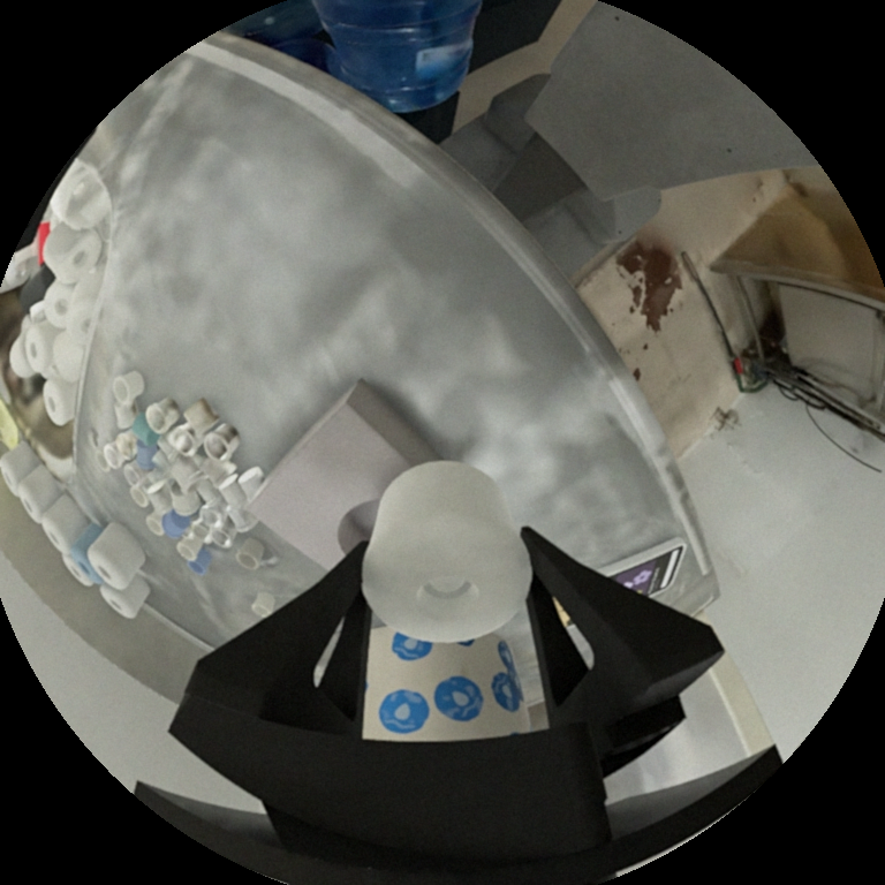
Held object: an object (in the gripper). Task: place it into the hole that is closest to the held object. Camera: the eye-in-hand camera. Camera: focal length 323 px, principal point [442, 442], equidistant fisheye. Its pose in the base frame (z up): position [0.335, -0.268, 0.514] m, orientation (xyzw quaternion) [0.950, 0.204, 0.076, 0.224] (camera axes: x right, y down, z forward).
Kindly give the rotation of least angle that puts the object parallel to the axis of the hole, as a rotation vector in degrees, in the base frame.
[7, 5, 0]
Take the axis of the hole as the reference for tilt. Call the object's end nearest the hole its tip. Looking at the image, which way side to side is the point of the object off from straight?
Right
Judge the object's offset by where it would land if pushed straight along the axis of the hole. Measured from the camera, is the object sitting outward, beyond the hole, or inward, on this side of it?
Inward
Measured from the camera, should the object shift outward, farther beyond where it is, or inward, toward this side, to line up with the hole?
Outward
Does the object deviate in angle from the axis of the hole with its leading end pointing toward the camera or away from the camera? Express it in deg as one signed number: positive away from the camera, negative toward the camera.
8.4
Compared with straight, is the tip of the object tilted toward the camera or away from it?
The tip is tilted 8.4° away from the camera.
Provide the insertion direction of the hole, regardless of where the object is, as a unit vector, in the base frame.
[0.00, 0.00, -1.00]
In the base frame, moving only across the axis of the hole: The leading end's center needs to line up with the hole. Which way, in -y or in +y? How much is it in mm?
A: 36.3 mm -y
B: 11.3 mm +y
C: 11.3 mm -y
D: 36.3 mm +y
A
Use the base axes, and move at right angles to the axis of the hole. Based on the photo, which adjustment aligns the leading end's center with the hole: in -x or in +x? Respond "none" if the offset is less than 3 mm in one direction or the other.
-x
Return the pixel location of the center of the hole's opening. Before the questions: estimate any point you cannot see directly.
[392, 542]
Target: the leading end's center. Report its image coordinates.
[443, 521]
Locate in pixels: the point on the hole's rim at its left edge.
[337, 539]
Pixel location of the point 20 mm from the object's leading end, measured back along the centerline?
[445, 548]
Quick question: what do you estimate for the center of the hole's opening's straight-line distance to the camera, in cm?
17.4 cm
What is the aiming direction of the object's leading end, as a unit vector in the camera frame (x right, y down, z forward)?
[-0.03, -0.32, 0.95]
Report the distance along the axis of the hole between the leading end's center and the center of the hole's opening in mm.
15.2 mm
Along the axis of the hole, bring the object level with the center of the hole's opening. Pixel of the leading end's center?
[441, 500]
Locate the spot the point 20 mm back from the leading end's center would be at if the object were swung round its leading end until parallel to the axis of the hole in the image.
[446, 554]
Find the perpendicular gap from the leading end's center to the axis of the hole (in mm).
38.2
